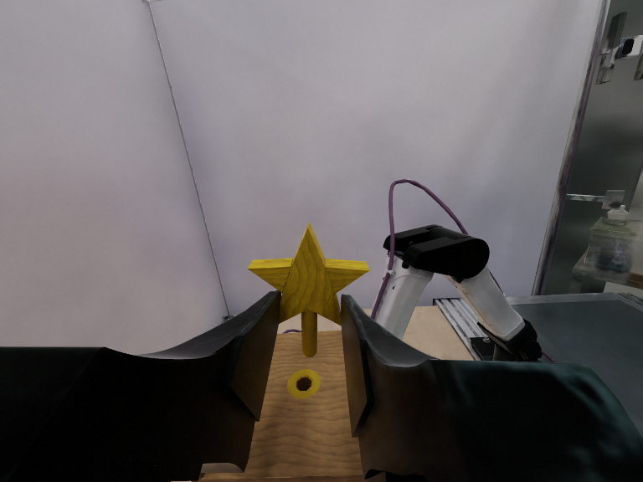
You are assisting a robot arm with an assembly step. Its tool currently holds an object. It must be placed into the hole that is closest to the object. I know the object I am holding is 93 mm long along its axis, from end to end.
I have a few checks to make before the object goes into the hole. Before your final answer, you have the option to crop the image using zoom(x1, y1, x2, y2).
zoom(270, 310, 370, 410)
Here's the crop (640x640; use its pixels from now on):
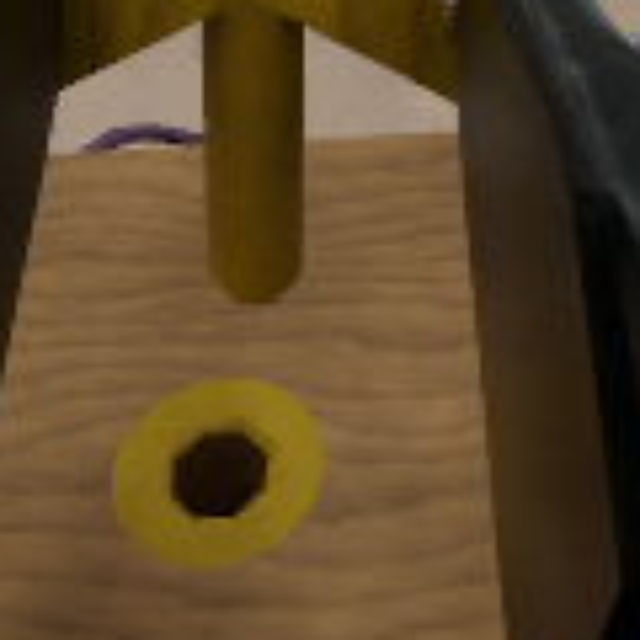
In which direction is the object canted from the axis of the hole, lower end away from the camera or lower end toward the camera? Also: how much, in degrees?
away, 5 degrees
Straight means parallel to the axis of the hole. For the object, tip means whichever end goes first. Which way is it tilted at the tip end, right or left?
left
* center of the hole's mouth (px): (217, 466)
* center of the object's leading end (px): (256, 276)
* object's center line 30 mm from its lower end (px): (253, 52)
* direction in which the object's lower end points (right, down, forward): [-0.01, 0.93, 0.38]
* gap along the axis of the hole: 26.0 mm
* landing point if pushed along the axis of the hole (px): (281, 459)
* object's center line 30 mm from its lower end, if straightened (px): (223, 40)
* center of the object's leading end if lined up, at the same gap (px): (189, 283)
